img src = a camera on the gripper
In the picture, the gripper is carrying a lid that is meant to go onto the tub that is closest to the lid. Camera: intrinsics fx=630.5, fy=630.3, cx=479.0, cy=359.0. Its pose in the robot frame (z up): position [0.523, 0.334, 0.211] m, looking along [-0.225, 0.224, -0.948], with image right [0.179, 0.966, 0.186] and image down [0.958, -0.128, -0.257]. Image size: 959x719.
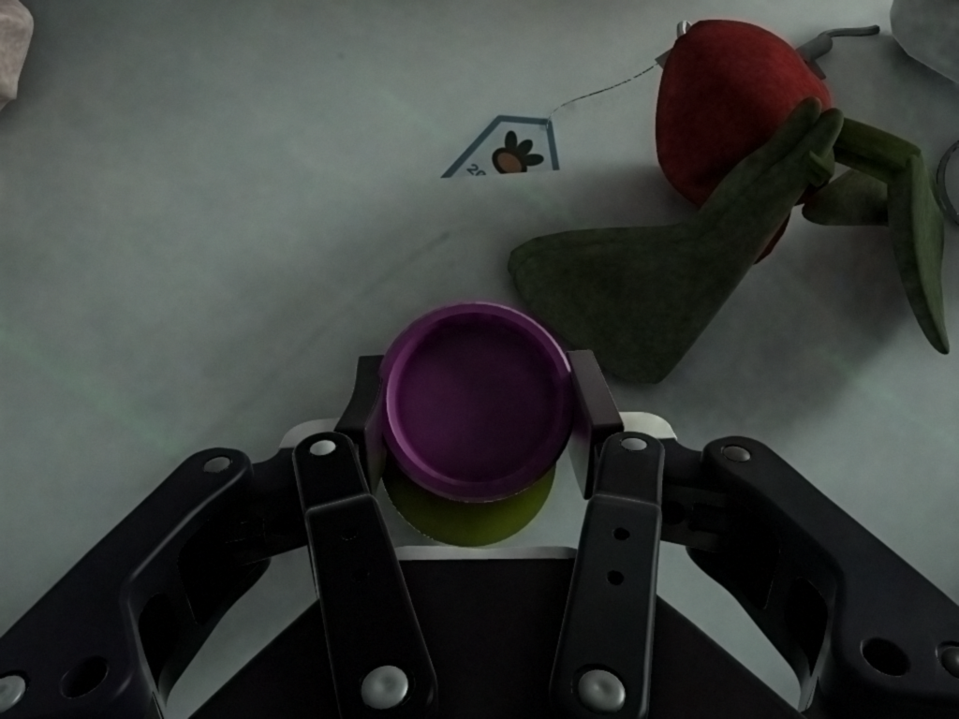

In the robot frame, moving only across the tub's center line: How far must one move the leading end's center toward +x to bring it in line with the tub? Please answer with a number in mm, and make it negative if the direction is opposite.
12.0
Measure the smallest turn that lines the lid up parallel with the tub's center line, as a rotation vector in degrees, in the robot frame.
[-10, 1, 0]
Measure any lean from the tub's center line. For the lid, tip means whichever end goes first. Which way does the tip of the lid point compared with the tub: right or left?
Right
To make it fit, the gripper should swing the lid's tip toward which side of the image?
Left
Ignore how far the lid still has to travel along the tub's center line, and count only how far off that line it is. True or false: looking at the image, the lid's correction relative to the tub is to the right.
False
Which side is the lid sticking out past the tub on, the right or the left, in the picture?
right
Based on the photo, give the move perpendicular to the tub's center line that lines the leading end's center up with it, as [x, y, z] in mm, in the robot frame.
[12.0, -2.8, 0.0]
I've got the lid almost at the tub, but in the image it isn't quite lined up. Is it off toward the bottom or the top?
top
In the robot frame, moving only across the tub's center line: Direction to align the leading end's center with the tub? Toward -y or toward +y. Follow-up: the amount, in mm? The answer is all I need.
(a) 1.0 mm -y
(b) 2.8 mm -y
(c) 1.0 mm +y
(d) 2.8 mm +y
b
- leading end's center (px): (475, 401)
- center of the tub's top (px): (469, 452)
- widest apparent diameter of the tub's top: 184 px
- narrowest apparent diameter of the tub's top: 177 px
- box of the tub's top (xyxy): [378, 364, 556, 546]
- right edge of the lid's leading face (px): (574, 402)
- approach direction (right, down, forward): [-0.19, 0.26, 0.95]
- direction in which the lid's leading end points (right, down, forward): [-0.02, 0.25, 0.97]
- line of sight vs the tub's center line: 11.9°
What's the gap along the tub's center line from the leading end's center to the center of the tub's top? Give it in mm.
Hard to tell when looking along the axis: about 0 to 10 mm. A side view would settle it.
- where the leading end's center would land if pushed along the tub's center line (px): (472, 405)
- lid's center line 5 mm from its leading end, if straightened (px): (479, 397)
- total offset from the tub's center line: 12.3 mm
